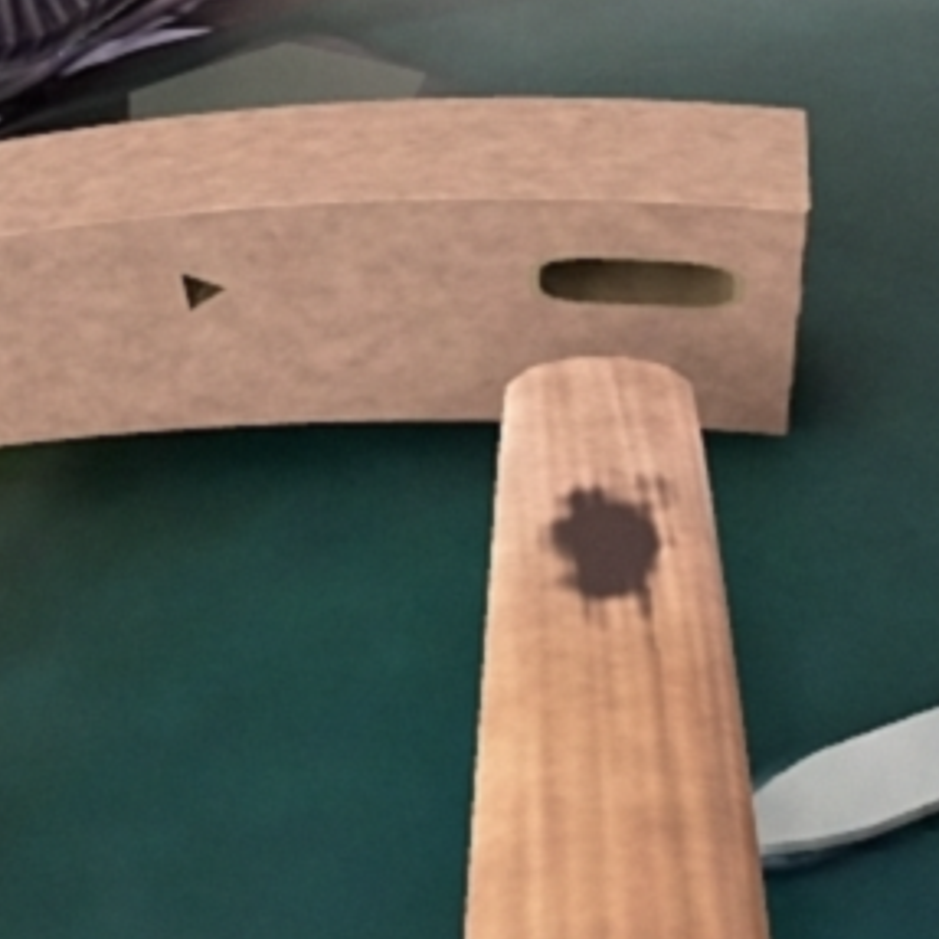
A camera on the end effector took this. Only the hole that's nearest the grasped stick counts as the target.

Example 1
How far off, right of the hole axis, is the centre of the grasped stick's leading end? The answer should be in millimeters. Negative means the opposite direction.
-3

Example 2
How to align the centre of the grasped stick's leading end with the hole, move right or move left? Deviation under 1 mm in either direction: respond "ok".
right

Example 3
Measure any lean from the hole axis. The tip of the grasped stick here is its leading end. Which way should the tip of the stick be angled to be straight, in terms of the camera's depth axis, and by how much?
Toward the camera, 2°

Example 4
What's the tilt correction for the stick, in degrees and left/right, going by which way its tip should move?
5° right
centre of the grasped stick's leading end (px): [598, 362]
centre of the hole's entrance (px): [636, 282]
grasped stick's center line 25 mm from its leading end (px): [602, 478]
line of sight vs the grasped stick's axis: 33°
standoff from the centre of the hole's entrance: 21 mm
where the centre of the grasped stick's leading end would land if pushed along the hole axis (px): [610, 280]
